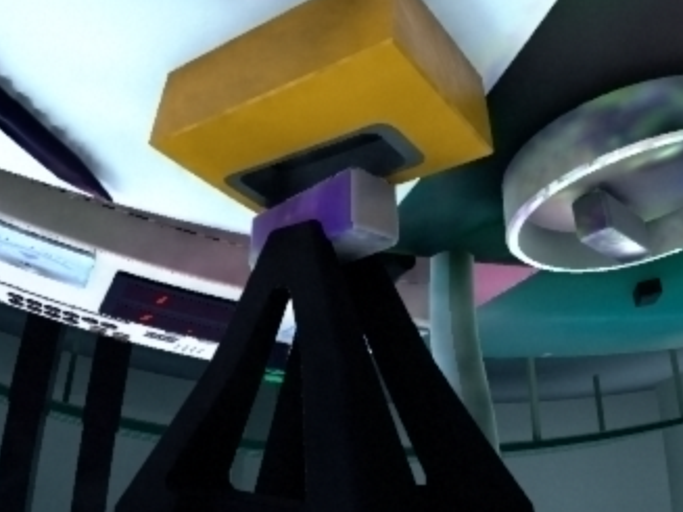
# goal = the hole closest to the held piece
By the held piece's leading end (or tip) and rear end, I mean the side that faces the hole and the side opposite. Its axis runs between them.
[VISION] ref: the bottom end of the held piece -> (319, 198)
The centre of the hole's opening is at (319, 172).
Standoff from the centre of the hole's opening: 2 mm
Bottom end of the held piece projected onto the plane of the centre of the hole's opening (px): (320, 190)
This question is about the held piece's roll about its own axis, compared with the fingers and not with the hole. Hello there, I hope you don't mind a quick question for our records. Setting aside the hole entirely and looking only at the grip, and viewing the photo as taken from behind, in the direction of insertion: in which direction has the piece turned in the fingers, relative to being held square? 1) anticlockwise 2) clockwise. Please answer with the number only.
1
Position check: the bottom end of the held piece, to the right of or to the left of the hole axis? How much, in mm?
0 mm
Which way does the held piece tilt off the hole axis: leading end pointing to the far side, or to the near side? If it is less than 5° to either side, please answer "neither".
neither
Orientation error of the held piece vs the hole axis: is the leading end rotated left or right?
Left
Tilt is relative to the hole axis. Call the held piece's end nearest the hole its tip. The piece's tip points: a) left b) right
a
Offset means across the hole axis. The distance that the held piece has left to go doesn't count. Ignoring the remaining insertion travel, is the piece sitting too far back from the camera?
Yes.
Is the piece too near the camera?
No
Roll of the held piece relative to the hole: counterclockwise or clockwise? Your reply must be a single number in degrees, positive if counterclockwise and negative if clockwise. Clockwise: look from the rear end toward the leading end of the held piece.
11
